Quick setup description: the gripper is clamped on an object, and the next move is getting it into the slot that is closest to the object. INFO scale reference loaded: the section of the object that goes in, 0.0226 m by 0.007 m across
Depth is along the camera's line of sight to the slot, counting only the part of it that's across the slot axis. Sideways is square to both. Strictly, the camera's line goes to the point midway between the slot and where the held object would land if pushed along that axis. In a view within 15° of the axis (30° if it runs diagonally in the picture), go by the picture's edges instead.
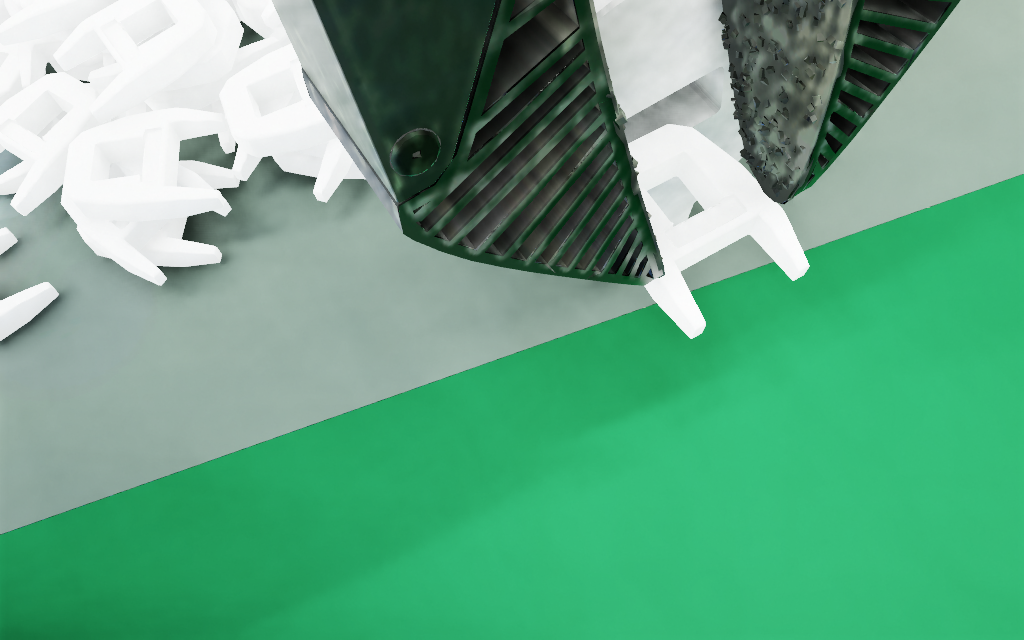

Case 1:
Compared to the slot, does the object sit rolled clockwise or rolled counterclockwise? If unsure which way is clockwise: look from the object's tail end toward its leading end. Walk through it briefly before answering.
Across its leading end, its midline runs from [596, 168] to [673, 130]
Matched to the slot, that would run from [595, 171] to [674, 126]
So it's rolled about 7° clockwise
Answer: clockwise
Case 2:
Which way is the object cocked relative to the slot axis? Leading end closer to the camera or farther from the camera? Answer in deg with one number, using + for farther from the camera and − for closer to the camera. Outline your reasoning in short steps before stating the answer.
If it were straight, the object would be seen about 59° from end-on
It's seen about 66° from end-on
Its tail end leans 66 - 59 = 7° farther from the camera, so its leading end points closer to the camera
Answer: -7
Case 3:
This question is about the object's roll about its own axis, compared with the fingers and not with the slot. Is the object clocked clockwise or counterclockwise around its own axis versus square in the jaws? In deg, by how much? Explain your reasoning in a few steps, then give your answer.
Across its leading end, its midline runs from [596, 168] to [673, 130]
Square in the fingers, that would run from [595, 172] to [674, 126]
So it's rolled about 8° clockwise
Answer: clockwise, 8°
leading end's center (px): [635, 149]
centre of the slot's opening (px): [652, 127]
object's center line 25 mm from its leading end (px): [732, 272]
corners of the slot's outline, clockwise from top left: [578, 146], [725, 63], [720, 111], [582, 189]
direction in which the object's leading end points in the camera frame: [-0.52, -0.78, 0.35]
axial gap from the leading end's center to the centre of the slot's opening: 2.0 mm
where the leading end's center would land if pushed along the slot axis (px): [628, 140]
